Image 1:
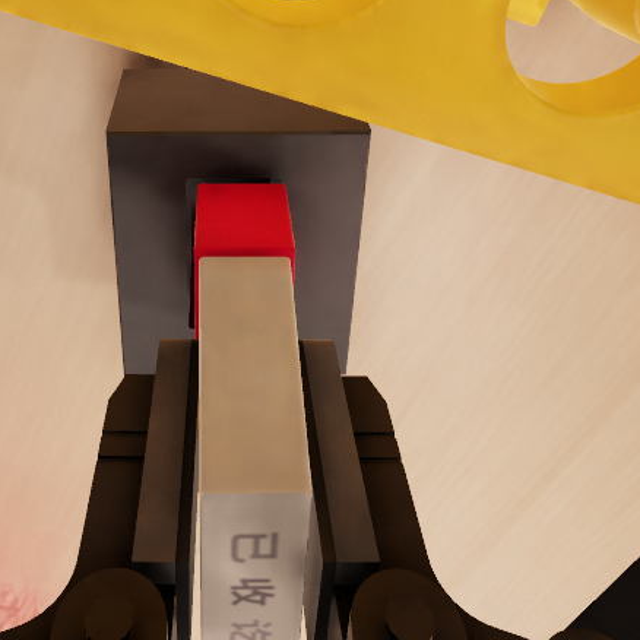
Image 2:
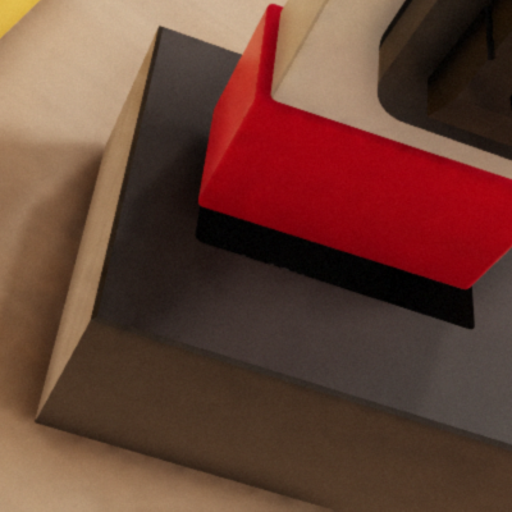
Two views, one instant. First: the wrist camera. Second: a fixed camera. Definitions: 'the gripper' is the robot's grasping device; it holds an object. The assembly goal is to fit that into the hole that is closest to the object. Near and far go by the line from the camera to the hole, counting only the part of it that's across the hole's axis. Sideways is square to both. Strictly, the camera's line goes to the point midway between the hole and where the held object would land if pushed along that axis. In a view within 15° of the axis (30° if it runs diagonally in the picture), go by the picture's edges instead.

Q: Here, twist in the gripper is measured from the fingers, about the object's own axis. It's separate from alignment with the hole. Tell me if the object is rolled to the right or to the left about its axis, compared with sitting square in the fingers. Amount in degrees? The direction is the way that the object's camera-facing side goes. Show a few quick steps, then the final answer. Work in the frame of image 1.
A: Across its leading end, its midline runs from (198, 260) to (281, 260)
Square in the fingers, that would run from (198, 259) to (281, 260)
So it's rolled about 1° to the left
Answer: 1° left
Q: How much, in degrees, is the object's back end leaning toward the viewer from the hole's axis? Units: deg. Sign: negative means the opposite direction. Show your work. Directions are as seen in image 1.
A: Leading end at (240, 260)
50 mm back along its center line: (248, 481)
If it were straight, that would be at (251, 487)
The difference has a component of 5.6 px toward the viewer
At about 4.67 px/mm, that's 5.6 / 4.67 = 1.2 mm
Its back end leans asin(1.2 / 50) = 1° that way, so its leading end points away from the viewer
Answer: 1
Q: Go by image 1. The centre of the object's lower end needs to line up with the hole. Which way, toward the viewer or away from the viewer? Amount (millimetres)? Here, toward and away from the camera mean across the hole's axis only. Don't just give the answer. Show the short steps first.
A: Image 1: leading end at (240, 260), hole at (232, 257)
Image 2: leading end at (336, 198), hole at (340, 227)
Let g be the gap along the axis, d the offset away from image 1's camera, and s the offset to the right in image 1
s ≈ 1.5 mm
In image 1 it looks 0.6 mm out along the axis: 0.63 g + 0.78 d - 0.01 s = 0.6
In image 2 it looks -2.7 mm across the axis (right is positive): 0.86 d - 0.51 s = -2.7
Solving: g = 3.8 mm, d = -2.2 mm
Answer: 2.2 mm away
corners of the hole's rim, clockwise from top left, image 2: (212, 129), (467, 216), (475, 331), (194, 239)
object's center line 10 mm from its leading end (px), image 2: (369, 154)
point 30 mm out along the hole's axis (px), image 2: (456, 85)
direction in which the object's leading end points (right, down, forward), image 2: [-0.28, 0.60, 0.75]
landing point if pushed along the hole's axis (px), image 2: (324, 213)
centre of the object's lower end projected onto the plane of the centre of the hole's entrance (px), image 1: (239, 248)
